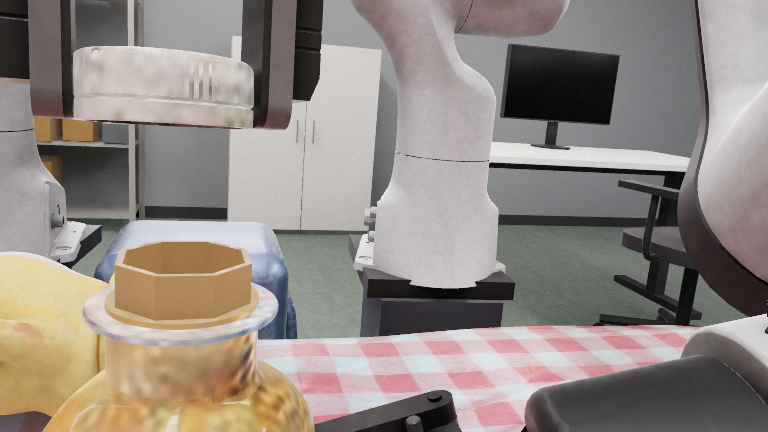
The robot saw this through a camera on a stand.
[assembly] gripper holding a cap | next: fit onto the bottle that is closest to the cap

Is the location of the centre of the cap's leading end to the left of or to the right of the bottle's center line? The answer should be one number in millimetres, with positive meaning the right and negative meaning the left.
-4.1
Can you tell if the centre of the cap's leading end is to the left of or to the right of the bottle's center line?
Left
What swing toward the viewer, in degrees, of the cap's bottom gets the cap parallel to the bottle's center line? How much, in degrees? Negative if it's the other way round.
-6
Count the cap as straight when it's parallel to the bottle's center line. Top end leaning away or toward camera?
away
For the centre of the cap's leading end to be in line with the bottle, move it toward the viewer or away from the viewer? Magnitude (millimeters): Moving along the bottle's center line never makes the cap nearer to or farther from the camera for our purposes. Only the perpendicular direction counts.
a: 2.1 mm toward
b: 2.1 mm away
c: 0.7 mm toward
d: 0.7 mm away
b
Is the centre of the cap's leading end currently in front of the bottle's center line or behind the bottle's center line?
In front
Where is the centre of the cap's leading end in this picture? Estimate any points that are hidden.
(166, 124)
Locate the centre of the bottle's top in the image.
(185, 256)
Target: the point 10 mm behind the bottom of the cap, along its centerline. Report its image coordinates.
(166, 76)
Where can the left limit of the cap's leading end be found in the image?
(71, 119)
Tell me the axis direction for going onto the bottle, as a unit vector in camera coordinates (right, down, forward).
[-0.08, 0.98, 0.20]
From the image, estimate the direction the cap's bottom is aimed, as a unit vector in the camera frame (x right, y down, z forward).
[-0.05, 0.99, 0.11]
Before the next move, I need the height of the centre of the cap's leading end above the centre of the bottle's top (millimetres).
29.3
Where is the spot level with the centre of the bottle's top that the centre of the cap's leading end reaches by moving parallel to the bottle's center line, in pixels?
(165, 259)
